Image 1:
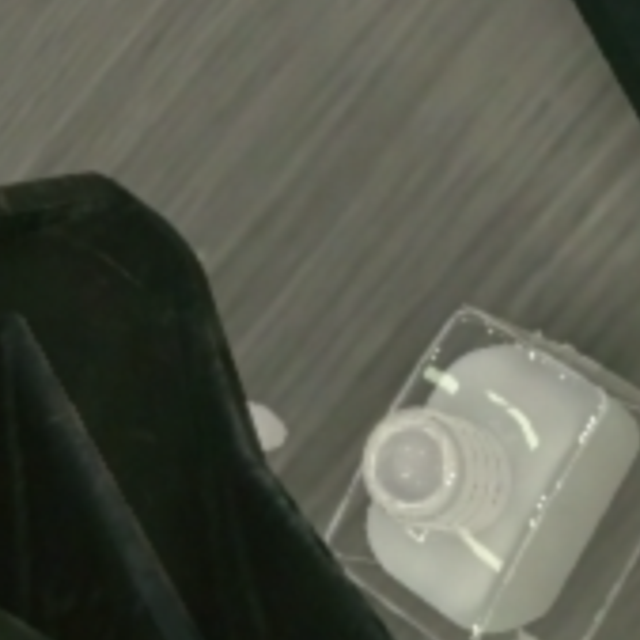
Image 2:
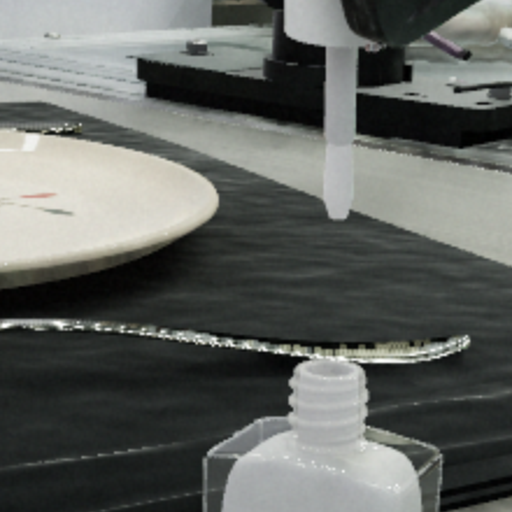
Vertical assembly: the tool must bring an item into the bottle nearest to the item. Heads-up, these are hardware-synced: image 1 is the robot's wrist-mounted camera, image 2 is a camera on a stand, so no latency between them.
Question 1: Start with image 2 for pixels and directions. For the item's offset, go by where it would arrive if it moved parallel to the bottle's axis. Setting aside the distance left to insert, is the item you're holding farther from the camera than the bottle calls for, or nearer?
Nearer
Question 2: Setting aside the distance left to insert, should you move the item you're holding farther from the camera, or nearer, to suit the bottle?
Farther
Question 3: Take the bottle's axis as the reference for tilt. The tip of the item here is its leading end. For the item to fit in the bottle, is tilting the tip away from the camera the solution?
No
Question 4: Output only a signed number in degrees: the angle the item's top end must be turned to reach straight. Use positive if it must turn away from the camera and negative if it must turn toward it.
8
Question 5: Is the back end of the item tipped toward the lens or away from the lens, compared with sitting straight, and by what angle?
Toward the lens, 8°
